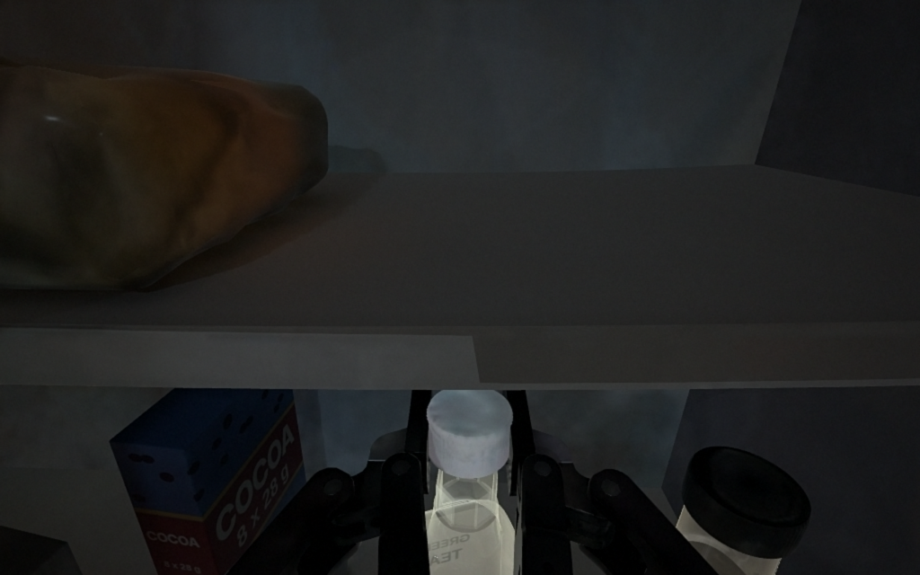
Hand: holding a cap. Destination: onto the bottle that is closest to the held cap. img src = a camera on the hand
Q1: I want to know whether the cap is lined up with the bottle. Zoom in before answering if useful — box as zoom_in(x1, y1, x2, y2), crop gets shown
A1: zoom_in(360, 350, 570, 560)
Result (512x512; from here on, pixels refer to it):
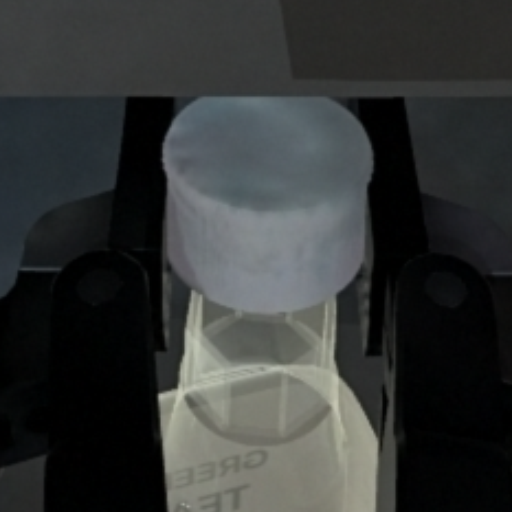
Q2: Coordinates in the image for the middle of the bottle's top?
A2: [262, 310]
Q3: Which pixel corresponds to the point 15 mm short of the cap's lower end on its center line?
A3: [267, 151]
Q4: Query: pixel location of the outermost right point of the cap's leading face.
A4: [366, 240]
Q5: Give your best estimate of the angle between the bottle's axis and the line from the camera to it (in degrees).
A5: 44°
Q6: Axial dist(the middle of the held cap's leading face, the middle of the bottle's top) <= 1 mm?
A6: No
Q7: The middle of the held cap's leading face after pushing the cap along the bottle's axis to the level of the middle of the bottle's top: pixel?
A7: [258, 332]
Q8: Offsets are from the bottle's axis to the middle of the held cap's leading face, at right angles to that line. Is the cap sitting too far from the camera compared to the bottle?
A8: No
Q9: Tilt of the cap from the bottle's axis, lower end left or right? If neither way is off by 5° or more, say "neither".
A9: neither
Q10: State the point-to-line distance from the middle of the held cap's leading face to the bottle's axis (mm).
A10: 4.2 mm
